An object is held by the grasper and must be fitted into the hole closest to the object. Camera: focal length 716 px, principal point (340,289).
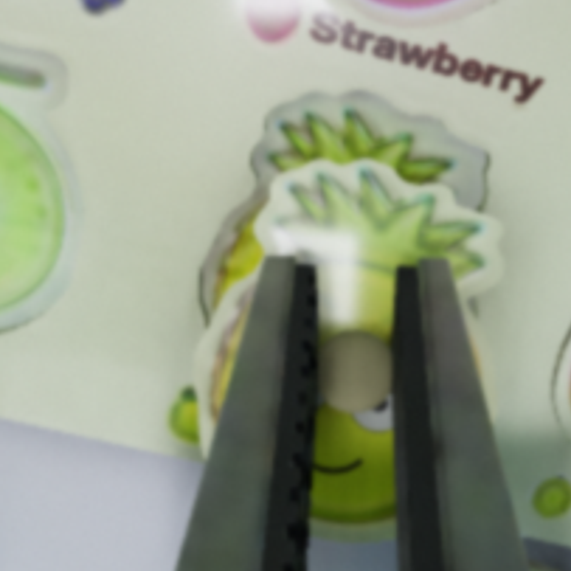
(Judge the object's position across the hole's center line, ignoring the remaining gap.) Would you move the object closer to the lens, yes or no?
Yes
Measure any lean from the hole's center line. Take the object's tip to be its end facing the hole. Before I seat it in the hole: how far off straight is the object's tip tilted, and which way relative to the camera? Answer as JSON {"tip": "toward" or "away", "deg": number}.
{"tip": "away", "deg": 13}
